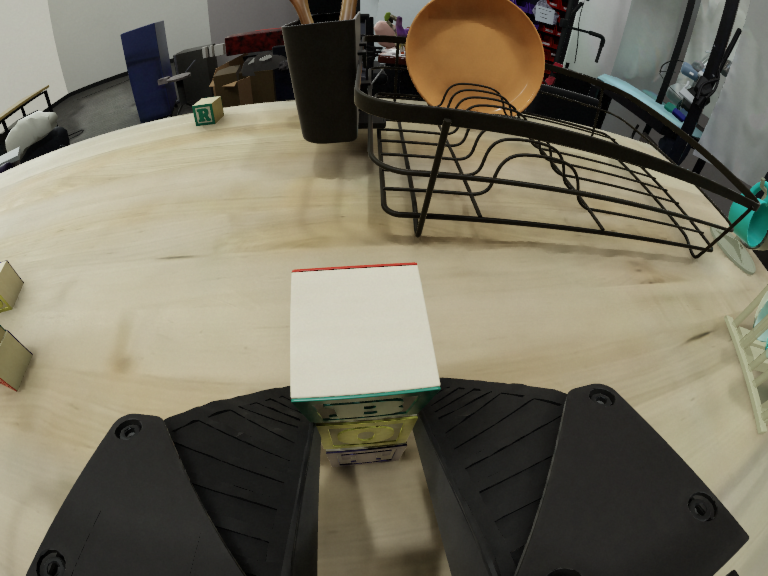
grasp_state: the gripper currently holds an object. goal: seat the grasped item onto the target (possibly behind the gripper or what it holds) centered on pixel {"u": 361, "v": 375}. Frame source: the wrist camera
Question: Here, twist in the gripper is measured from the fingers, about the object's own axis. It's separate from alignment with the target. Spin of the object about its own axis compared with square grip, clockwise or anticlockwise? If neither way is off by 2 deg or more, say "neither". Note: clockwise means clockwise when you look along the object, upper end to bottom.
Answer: neither
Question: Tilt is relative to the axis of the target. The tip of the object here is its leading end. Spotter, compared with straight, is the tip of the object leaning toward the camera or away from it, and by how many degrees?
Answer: Away from the camera, 10°
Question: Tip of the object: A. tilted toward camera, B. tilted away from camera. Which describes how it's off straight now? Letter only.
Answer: B
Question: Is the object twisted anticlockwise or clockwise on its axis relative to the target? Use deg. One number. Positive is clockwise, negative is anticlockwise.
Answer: 0
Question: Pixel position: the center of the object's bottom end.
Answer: (359, 367)
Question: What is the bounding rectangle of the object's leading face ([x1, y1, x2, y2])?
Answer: [307, 316, 417, 423]
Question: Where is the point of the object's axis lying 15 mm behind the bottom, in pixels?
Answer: (359, 349)
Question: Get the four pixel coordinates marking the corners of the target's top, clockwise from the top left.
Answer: (311, 334), (402, 329), (419, 418), (313, 426)
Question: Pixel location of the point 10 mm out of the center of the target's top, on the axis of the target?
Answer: (362, 359)
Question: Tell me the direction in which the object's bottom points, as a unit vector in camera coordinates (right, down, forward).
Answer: [-0.07, 0.51, 0.86]
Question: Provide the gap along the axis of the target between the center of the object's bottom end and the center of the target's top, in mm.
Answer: 4.8 mm
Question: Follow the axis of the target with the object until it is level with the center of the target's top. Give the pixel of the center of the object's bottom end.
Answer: (359, 375)
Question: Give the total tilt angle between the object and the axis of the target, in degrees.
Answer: 10 deg
